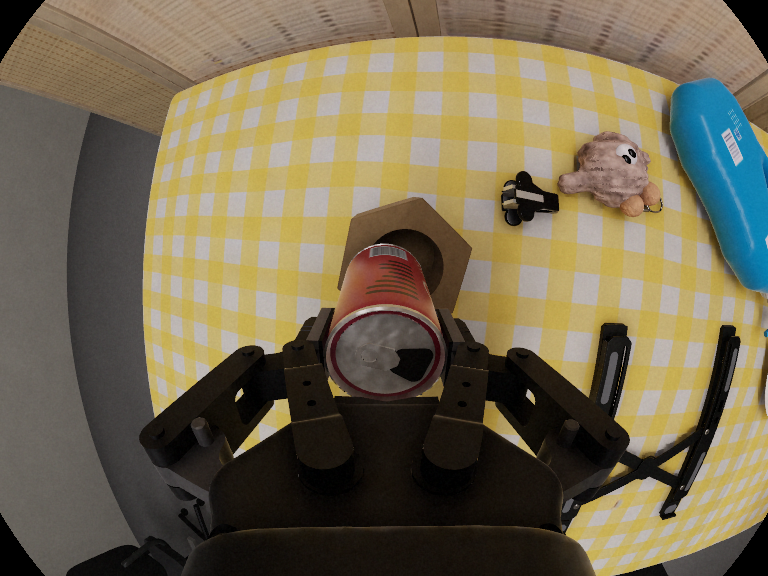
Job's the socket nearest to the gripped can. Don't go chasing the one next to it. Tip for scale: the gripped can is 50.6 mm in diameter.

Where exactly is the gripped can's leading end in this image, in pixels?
(384, 280)
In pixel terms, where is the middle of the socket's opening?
(404, 268)
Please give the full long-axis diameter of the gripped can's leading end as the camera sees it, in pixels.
77
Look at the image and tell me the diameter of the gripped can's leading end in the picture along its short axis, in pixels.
70
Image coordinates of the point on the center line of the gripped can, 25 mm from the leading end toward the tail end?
(384, 297)
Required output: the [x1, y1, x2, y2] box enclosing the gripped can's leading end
[345, 243, 422, 313]
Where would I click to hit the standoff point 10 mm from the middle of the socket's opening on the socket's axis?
(406, 272)
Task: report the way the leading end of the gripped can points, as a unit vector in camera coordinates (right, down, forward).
[0.00, -0.41, 0.91]
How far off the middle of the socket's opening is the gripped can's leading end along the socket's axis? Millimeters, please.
Can't tell exactly when looking along the axis: probably 2 to 24 mm. A look from the side would help.
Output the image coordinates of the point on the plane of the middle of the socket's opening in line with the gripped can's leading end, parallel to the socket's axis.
(384, 277)
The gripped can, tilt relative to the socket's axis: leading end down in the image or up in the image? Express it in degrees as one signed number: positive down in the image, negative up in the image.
-7
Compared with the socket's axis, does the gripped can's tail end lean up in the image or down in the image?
Down
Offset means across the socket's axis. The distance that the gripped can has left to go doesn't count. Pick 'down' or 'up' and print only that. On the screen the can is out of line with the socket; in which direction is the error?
down
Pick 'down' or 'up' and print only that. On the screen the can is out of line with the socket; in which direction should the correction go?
up
